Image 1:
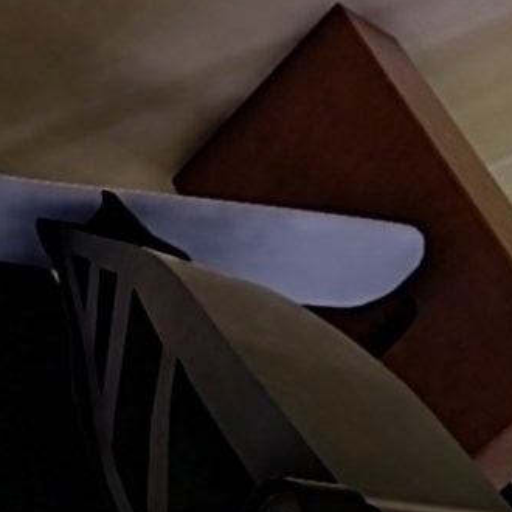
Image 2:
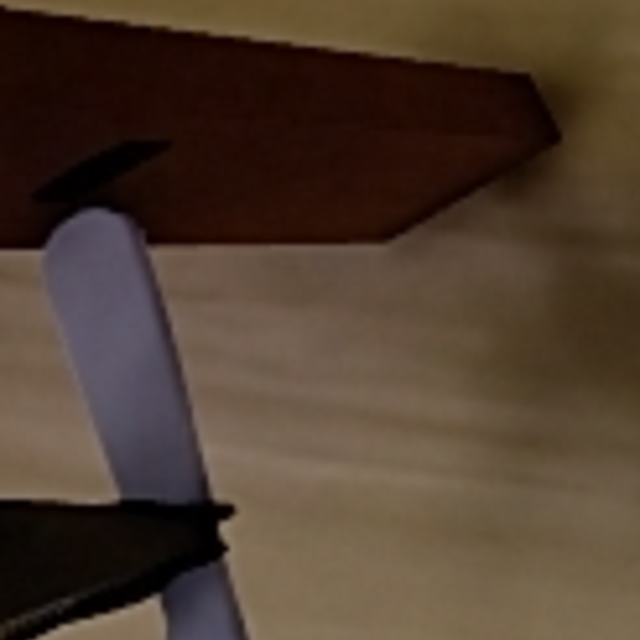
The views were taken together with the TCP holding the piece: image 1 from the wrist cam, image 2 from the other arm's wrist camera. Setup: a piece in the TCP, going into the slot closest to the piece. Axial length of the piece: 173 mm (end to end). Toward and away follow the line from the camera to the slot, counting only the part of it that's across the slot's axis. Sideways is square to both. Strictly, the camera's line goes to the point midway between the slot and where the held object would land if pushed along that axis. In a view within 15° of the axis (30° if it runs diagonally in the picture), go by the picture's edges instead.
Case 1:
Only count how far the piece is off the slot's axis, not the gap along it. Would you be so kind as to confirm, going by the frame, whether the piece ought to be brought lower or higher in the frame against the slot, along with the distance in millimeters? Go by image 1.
Lower, 14 mm
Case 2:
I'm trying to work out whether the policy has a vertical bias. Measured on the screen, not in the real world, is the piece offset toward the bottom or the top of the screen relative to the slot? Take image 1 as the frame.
Top
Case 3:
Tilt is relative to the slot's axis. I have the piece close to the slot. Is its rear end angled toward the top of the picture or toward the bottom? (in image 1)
Bottom
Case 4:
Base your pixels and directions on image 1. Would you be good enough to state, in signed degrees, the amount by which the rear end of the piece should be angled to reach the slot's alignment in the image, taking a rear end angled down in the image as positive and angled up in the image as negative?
-5°
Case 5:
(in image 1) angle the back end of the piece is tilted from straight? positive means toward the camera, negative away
+4°
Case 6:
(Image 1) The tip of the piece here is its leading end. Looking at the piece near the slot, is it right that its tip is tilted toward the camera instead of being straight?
No
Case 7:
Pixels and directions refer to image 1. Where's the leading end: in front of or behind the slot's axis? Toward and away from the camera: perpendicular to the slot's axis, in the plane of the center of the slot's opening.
in front
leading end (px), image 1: (403, 274)
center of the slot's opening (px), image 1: (369, 344)
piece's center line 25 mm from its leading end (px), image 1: (318, 260)
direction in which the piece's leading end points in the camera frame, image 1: [0.48, 0.08, 0.87]
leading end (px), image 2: (79, 216)
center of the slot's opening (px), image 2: (98, 170)
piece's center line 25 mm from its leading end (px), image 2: (109, 324)
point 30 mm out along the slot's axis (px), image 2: (161, 303)
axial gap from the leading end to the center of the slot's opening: 2 mm
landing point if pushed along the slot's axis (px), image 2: (75, 206)
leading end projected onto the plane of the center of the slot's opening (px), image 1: (410, 276)
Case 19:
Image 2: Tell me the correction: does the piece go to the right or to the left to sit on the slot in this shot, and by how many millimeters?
To the right, 4 millimeters
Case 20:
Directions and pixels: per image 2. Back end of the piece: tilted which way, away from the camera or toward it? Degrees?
Toward the camera, 5°
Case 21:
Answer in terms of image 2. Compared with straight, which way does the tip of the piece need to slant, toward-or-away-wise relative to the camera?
Toward the camera
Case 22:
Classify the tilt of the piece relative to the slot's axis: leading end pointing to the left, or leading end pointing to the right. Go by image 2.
right
